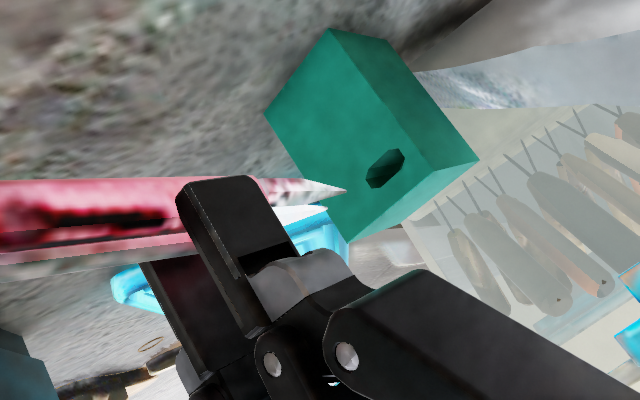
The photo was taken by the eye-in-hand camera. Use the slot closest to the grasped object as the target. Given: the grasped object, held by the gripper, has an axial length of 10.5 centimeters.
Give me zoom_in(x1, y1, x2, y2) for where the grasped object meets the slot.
zoom_in(220, 70, 480, 330)
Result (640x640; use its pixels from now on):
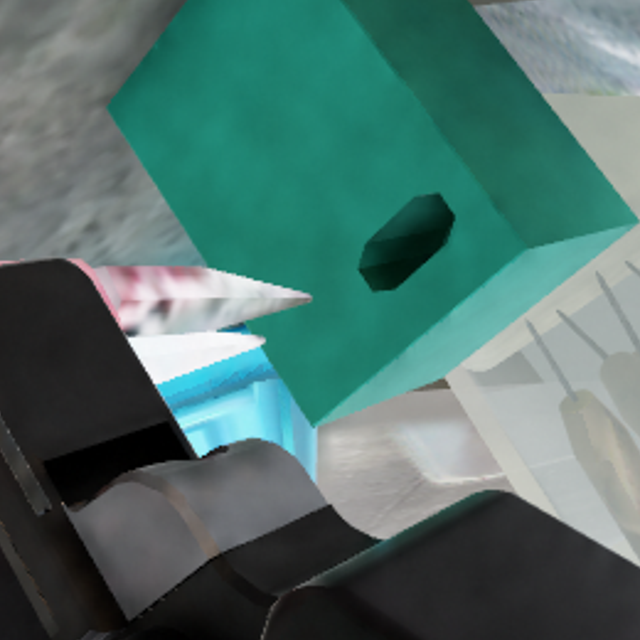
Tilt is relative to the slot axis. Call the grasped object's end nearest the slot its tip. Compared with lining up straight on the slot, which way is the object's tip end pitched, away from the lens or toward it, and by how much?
Toward the lens, 2°
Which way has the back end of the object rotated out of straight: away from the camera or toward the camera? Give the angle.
Away from the camera, 2°
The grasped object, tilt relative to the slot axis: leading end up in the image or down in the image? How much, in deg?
Down, 6°
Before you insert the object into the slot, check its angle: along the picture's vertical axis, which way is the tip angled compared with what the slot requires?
Down
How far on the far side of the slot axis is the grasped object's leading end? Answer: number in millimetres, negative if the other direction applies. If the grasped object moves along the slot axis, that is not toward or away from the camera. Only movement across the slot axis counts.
-5.5
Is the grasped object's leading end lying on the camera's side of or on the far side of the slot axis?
Camera's side
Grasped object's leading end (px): [286, 319]
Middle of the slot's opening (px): [404, 243]
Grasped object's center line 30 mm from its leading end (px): [129, 331]
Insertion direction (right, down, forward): [0.62, -0.15, 0.77]
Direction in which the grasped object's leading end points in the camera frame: [0.67, -0.05, 0.74]
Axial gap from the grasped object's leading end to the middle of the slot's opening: 45.0 mm
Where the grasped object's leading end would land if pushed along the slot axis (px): [441, 279]
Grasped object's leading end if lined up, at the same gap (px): [245, 275]
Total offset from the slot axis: 9.3 mm
